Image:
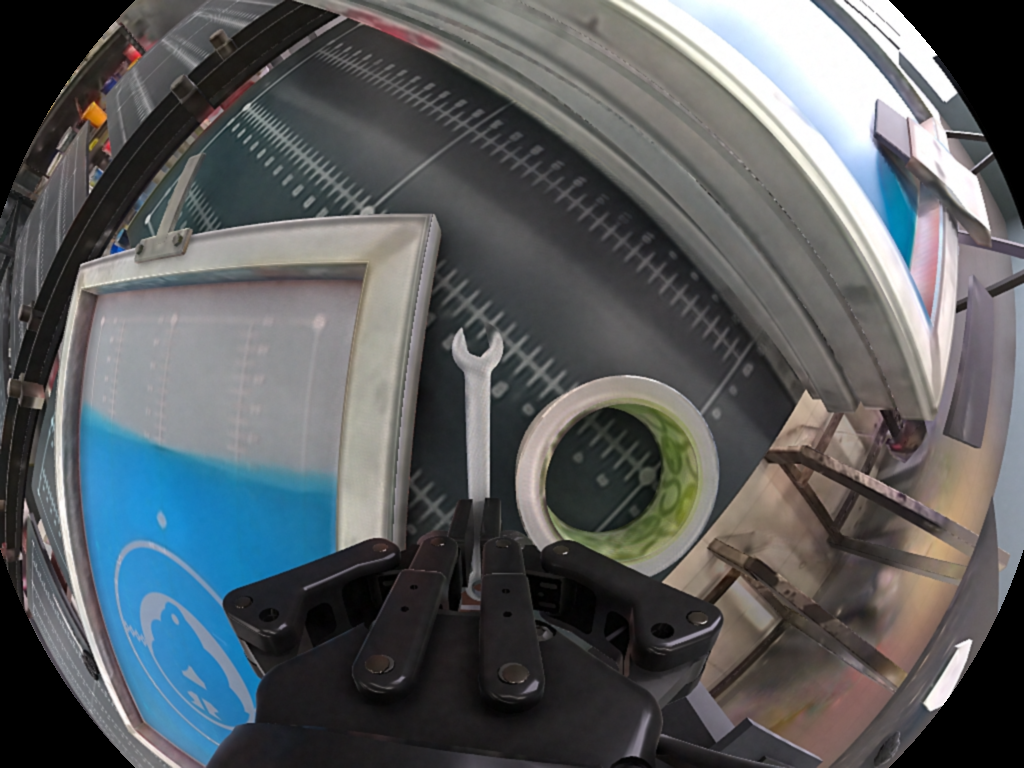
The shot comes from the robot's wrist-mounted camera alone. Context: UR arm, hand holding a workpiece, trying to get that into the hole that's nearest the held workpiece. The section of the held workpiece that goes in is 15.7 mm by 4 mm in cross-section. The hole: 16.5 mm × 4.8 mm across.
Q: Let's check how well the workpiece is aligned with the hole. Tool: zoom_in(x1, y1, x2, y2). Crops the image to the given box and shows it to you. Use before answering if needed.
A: zoom_in(410, 500, 570, 660)
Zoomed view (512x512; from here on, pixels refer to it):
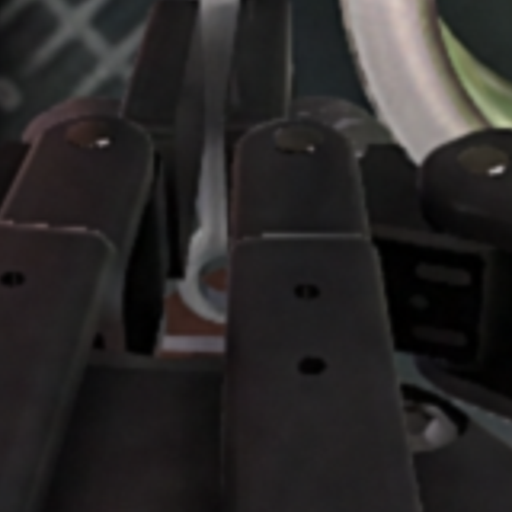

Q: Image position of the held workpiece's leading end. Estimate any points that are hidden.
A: x=230, y=315

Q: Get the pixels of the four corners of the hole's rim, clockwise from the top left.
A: x=157, y=335, x=256, y=338, x=254, y=352, x=153, y=348

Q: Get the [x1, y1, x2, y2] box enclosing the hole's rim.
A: [153, 335, 256, 352]

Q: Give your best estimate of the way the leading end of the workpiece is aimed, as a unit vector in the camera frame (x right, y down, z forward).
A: [0.00, 1.00, 0.07]

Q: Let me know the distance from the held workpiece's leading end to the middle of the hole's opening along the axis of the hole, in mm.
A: 11

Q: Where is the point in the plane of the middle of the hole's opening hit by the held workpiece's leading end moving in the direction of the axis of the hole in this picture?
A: x=233, y=374

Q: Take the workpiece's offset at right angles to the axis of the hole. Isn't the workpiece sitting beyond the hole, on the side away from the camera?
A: No

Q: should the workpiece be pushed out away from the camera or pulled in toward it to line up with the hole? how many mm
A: pushed out away from the camera, 11 mm

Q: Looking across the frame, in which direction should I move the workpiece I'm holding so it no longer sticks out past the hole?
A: To the left.

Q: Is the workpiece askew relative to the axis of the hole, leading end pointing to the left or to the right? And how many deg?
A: 0.2° right

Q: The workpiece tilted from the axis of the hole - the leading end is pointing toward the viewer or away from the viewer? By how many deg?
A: 10.2° away

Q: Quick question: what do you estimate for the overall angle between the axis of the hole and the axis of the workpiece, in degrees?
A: 10.2
